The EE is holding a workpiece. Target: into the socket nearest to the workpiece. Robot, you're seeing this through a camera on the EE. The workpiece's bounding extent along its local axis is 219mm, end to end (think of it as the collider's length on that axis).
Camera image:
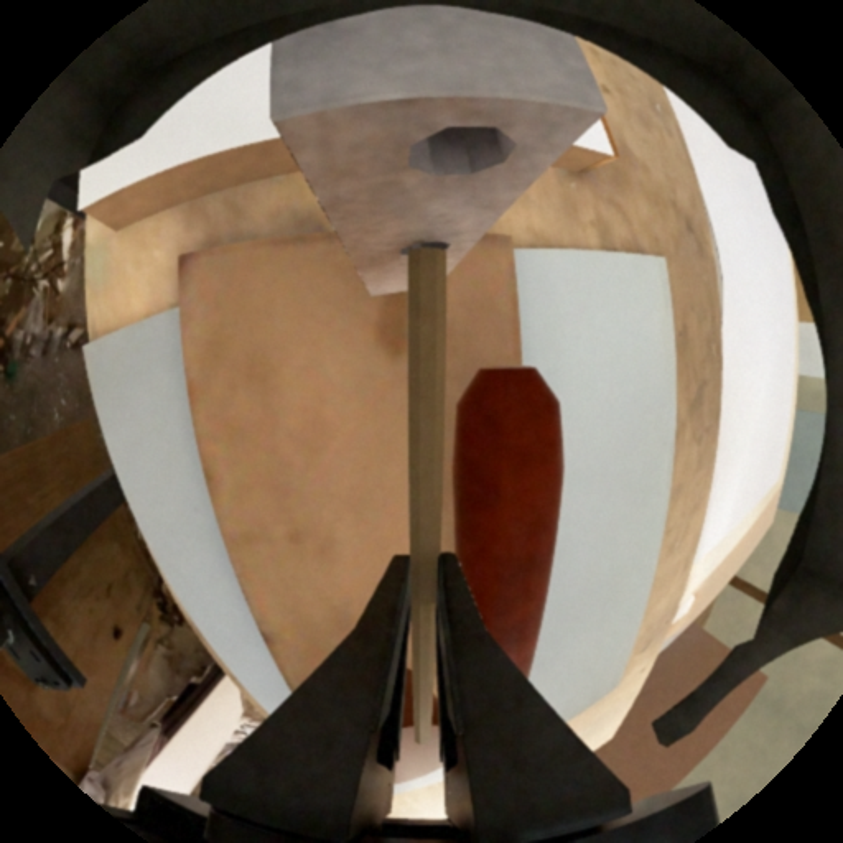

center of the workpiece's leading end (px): (426, 251)
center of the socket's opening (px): (425, 248)
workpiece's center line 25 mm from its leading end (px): (426, 359)
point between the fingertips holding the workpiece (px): (424, 565)
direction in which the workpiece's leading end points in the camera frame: [0.00, -0.96, -0.28]
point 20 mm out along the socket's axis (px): (436, 326)
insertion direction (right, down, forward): [-0.15, -0.96, -0.25]
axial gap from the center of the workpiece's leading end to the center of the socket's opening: 2 mm
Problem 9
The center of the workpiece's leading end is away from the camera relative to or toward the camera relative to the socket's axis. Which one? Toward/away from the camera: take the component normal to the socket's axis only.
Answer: toward
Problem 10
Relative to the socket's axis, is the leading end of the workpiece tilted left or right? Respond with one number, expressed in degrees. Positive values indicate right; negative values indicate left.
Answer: 8.6
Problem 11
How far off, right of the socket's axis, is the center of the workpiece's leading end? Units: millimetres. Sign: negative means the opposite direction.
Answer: 0
